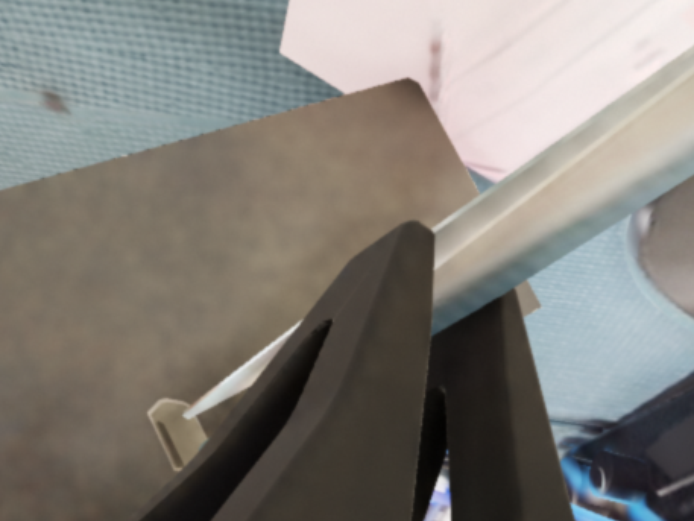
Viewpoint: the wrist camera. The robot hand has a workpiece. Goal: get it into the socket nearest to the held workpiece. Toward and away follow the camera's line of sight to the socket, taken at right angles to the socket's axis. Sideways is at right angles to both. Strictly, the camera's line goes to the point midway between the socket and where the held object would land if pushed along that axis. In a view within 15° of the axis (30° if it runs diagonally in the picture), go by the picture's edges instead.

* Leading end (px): [193, 432]
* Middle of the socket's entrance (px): [182, 437]
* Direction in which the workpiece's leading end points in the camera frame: [-0.47, 0.39, 0.79]
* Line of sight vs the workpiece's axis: 27°
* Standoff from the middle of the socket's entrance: 5.3 mm
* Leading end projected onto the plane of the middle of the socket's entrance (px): [184, 437]
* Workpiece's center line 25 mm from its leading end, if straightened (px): [247, 404]

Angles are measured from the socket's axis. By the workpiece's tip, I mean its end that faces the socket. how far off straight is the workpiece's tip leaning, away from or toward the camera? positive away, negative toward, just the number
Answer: -3°

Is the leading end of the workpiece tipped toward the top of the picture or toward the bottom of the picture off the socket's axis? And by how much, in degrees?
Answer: 2° down

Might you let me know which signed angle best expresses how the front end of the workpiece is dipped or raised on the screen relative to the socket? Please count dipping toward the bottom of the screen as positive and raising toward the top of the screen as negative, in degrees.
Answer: +2°
